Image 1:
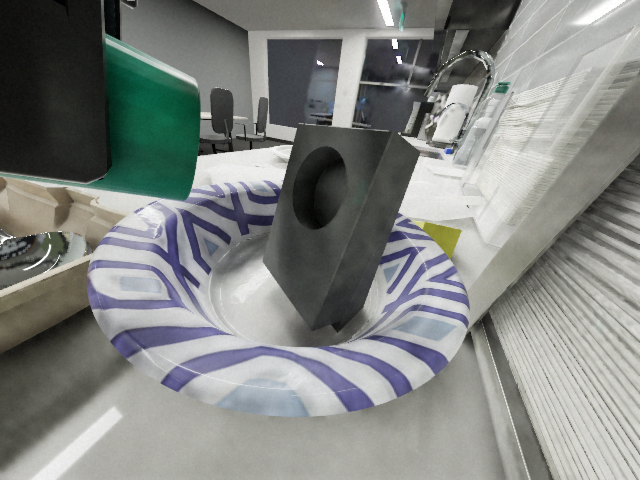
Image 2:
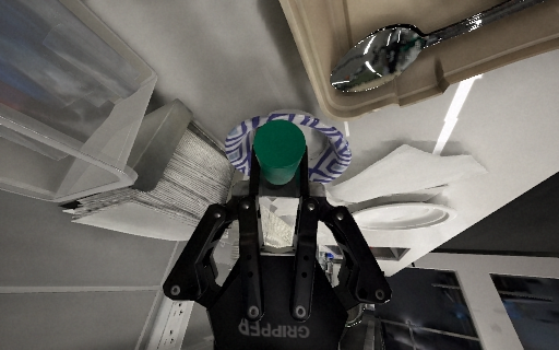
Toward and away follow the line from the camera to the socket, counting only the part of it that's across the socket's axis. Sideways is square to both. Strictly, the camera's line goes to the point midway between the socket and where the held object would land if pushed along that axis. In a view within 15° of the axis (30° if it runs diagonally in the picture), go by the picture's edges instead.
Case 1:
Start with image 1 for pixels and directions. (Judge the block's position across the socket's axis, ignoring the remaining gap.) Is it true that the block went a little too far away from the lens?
Yes
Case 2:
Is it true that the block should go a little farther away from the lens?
No
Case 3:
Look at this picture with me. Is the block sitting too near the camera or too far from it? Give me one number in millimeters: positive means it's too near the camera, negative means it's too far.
-3.7 mm
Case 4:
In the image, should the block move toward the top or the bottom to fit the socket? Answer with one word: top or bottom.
bottom
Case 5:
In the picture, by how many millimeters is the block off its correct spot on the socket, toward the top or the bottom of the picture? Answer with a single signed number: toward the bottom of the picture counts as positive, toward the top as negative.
-2.5 mm
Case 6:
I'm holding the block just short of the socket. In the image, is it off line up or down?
up
